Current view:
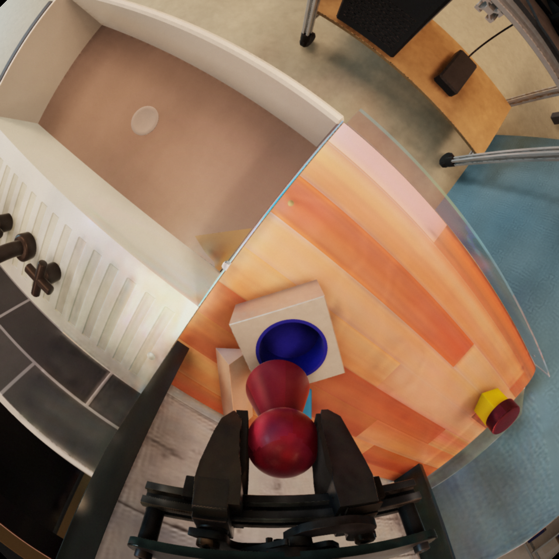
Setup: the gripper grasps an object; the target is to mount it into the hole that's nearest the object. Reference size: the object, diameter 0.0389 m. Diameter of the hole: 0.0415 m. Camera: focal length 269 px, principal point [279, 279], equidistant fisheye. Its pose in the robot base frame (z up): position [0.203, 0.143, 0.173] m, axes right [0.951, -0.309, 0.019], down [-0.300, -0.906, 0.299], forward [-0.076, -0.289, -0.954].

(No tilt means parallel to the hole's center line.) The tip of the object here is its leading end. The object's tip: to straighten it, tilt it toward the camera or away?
Toward, by 14°.

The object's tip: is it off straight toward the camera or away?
Away, by 14°.

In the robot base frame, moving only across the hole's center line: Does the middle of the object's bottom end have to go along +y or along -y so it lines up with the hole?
+y

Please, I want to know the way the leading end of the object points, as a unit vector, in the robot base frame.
[-0.10, -0.23, -0.97]

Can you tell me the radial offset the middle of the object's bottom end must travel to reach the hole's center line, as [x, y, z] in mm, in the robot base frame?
[13.9, 13.1, 0.0]

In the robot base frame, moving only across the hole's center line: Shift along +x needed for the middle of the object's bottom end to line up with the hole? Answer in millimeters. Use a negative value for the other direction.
13.9

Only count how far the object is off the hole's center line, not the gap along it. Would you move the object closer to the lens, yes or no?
Yes

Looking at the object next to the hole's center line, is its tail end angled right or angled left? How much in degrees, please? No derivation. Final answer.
2° right

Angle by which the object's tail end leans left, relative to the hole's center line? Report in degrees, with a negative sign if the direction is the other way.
-2
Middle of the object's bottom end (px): [277, 387]
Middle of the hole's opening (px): [291, 351]
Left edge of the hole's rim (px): [259, 353]
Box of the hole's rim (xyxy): [259, 322, 324, 376]
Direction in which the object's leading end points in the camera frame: [-0.04, -0.05, 1.00]
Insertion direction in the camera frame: [-0.02, -0.30, 0.95]
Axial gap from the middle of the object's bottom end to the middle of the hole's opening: 16.0 mm
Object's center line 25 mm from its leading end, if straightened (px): [278, 416]
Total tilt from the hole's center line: 14°
